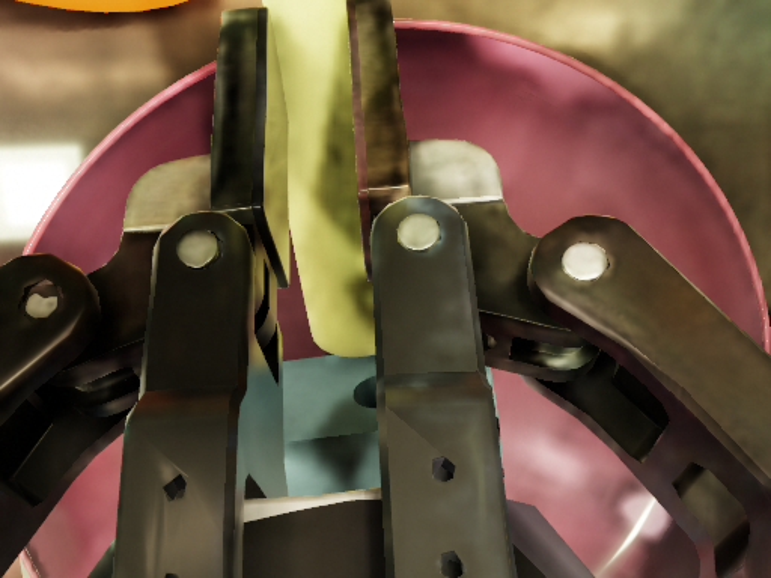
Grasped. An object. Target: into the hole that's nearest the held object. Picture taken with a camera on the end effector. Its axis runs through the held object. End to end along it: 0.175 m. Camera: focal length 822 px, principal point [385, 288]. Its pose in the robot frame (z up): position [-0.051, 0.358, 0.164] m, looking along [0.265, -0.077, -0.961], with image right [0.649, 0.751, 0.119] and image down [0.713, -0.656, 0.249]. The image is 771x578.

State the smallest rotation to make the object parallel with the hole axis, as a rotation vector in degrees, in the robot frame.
[4, 2, 4]
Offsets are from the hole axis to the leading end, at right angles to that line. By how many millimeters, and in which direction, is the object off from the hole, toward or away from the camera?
9.8 mm away from the camera
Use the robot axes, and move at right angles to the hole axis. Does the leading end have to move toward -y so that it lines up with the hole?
No
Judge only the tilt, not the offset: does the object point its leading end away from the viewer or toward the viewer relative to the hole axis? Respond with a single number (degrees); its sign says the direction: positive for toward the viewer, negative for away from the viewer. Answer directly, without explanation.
3
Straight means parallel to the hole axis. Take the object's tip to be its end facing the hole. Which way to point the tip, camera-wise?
Away from the camera.
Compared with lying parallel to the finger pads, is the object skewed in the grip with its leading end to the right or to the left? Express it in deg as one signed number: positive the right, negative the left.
2
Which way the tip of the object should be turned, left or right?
It should be turned to the right.
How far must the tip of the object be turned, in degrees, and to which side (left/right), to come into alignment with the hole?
4 degrees, right
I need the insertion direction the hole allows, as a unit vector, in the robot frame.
[0.77, -0.38, -0.52]
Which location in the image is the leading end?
[362, 352]
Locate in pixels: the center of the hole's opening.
[402, 388]
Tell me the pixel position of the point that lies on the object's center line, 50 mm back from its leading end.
[331, 163]
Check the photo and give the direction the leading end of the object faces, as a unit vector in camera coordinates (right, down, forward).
[0.09, 0.73, 0.68]
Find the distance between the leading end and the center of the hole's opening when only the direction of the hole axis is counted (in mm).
3.0 mm
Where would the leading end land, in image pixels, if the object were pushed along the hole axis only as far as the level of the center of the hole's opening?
[364, 360]
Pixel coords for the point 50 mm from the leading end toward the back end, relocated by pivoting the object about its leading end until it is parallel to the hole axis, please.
[312, 177]
